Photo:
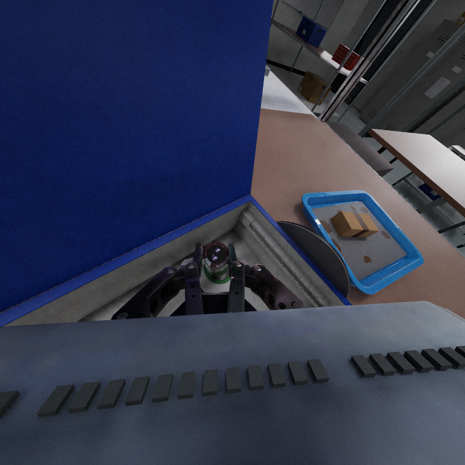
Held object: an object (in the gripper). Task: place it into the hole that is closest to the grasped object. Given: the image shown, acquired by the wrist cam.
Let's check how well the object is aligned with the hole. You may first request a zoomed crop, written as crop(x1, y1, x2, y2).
crop(180, 220, 280, 320)
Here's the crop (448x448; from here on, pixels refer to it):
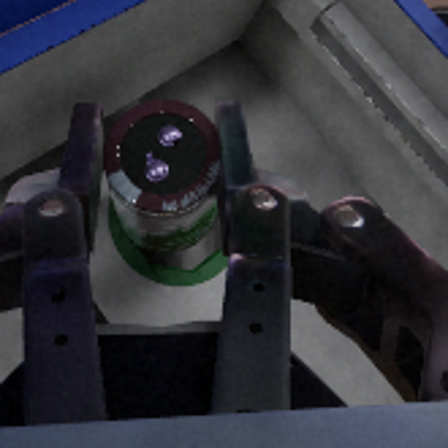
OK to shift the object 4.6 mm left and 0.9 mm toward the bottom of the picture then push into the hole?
Not yet. That move goes the wrong way. Swing the object's upper end 15.3° right and 3.1° toward the top of the picture, pivoting on its bottom. Shift the object 4.6 mm right and 0.9 mm toward the bottom of the picture. Then push it straight in.
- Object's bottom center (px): (167, 205)
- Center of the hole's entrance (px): (177, 215)
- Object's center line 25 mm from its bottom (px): (165, 179)
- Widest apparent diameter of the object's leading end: 100 px
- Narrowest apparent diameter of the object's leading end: 95 px
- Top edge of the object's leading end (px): (170, 158)
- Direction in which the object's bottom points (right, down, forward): [-0.06, 0.47, 0.88]
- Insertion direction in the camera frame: [-0.32, 0.49, 0.81]
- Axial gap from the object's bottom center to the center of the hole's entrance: 6.2 mm
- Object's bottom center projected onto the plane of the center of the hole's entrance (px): (163, 211)
